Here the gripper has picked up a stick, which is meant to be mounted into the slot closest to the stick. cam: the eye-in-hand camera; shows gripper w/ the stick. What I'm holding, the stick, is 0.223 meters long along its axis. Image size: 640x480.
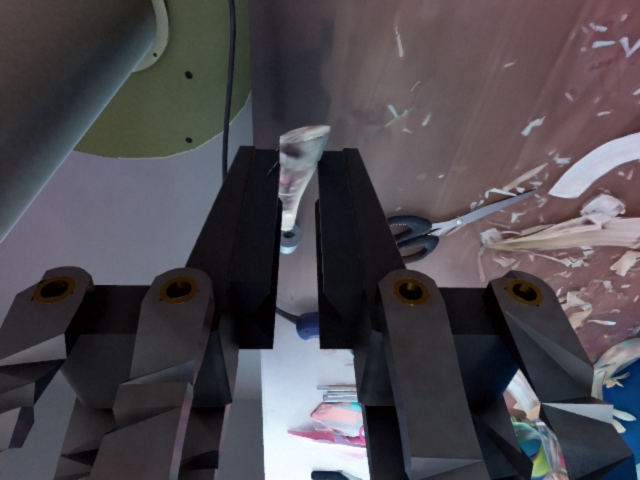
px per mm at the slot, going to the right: 1.2
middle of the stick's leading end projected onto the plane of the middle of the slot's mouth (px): x=286, y=231
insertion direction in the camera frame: [-0.12, 0.13, 0.98]
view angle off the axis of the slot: 9°

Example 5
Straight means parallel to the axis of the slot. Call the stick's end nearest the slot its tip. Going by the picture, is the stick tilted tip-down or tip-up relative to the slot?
tip-up
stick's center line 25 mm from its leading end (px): x=287, y=224
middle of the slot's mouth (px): x=288, y=235

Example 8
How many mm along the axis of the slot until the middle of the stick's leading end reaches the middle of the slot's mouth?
Hard to tell when looking along the axis: probably 0 to 27 mm. A side view would help.

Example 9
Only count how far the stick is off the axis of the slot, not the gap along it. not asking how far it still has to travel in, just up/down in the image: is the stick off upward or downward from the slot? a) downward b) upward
b

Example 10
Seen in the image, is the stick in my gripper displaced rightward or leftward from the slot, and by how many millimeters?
Leftward, 2 mm

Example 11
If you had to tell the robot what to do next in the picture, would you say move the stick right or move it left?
I'd say move it right.
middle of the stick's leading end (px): x=286, y=228
